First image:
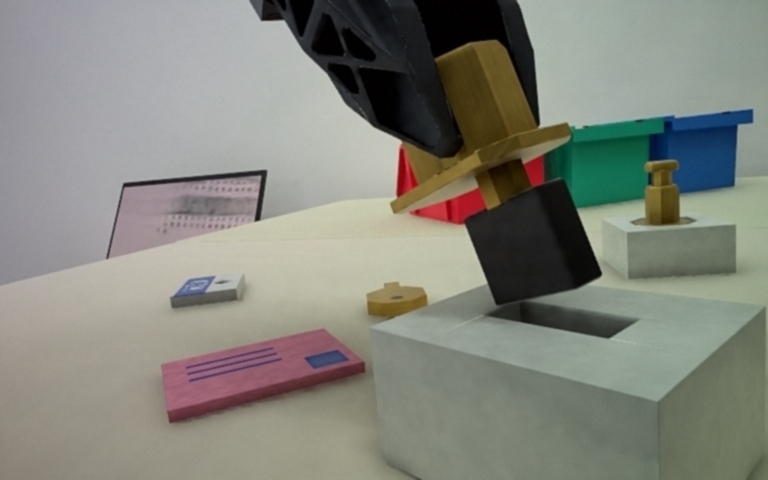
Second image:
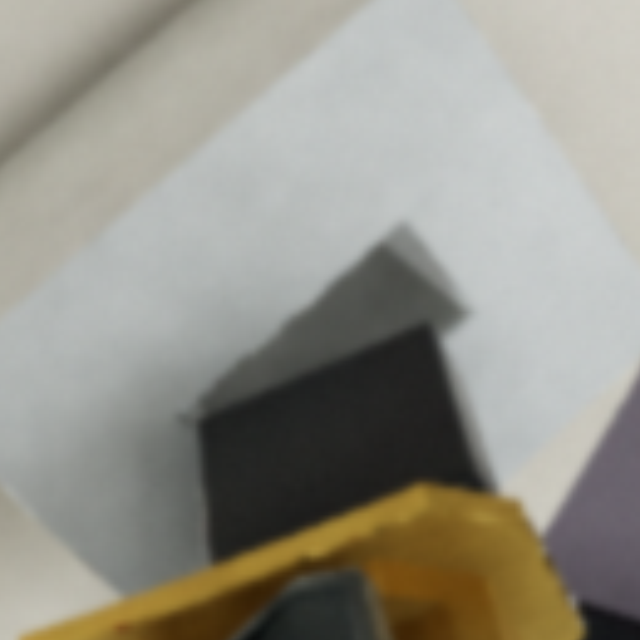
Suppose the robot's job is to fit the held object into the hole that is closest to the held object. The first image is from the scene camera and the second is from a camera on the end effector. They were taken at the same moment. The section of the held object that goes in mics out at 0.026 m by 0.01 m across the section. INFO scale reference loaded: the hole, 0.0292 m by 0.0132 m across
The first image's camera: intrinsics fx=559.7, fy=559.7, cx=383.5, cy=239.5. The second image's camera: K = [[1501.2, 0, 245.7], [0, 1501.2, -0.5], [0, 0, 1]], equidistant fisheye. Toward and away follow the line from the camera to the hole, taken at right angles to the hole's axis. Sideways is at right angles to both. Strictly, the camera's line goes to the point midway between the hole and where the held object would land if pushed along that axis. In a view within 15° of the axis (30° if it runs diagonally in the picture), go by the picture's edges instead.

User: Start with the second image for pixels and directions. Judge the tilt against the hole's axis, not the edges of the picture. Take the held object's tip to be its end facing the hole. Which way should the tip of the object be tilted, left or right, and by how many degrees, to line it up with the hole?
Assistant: Left, 19 degrees
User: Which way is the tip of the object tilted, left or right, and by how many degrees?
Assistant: Right, 19 degrees
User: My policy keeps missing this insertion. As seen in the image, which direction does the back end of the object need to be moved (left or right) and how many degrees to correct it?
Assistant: Right, 19 degrees
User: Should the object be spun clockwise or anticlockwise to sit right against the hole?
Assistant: anticlockwise
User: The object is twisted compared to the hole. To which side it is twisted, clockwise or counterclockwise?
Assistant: Clockwise
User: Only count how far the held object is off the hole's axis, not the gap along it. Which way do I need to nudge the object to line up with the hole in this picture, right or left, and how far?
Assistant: Right, 2.7 mm
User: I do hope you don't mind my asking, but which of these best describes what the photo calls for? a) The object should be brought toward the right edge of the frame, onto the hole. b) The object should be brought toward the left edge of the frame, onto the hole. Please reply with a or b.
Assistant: a
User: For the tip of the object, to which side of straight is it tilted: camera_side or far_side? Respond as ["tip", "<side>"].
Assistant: ["tip", "camera_side"]
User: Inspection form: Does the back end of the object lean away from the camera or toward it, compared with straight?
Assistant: The back end leans 3° away from the camera.
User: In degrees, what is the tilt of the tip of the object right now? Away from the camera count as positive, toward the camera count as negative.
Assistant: -3°
